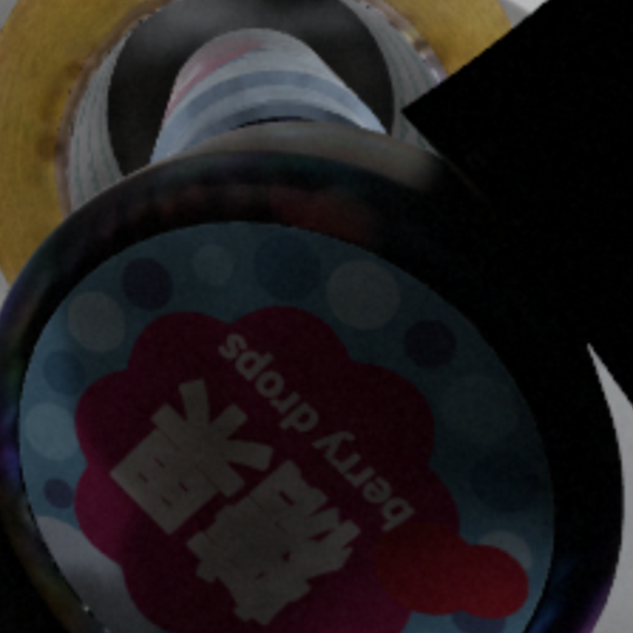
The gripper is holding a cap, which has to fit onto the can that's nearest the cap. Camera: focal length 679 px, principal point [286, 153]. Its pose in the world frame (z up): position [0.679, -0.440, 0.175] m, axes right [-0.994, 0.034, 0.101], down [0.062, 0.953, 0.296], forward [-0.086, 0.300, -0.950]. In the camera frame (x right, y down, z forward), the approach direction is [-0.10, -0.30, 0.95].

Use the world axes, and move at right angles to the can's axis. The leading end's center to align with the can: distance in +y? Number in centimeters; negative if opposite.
0.3

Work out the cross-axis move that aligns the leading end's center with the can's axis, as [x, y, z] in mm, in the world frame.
[-1.2, 2.8, 0.0]

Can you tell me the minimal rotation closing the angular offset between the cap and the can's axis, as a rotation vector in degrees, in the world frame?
[-8, -19, 0]

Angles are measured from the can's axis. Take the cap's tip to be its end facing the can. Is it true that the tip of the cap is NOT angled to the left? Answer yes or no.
yes

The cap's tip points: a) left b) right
b

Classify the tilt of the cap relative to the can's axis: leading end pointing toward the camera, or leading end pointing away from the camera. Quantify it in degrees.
away, 11°

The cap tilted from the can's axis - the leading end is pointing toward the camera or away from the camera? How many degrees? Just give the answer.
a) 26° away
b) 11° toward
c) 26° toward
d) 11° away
d

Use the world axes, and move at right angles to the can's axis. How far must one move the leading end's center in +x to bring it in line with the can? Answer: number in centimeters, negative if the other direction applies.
-0.1

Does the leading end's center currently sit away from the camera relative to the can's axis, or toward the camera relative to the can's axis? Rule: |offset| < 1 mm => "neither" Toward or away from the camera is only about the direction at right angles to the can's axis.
toward

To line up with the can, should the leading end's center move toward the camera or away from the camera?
away

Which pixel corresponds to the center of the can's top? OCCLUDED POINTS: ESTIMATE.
[282, 228]

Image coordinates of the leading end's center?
[310, 373]

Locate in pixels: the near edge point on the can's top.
[254, 105]

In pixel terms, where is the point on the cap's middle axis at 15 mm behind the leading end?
[269, 469]

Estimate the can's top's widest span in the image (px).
257 px

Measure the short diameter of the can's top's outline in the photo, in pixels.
234 px

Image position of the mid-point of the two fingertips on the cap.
[338, 237]

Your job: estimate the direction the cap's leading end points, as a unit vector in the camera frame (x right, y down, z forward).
[0.24, -0.17, 0.95]

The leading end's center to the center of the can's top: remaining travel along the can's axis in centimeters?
4.1 cm

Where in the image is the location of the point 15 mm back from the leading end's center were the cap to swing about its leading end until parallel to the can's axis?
[337, 493]

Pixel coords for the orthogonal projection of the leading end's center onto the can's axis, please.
[322, 396]

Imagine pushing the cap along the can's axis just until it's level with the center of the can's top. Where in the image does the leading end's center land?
[274, 212]
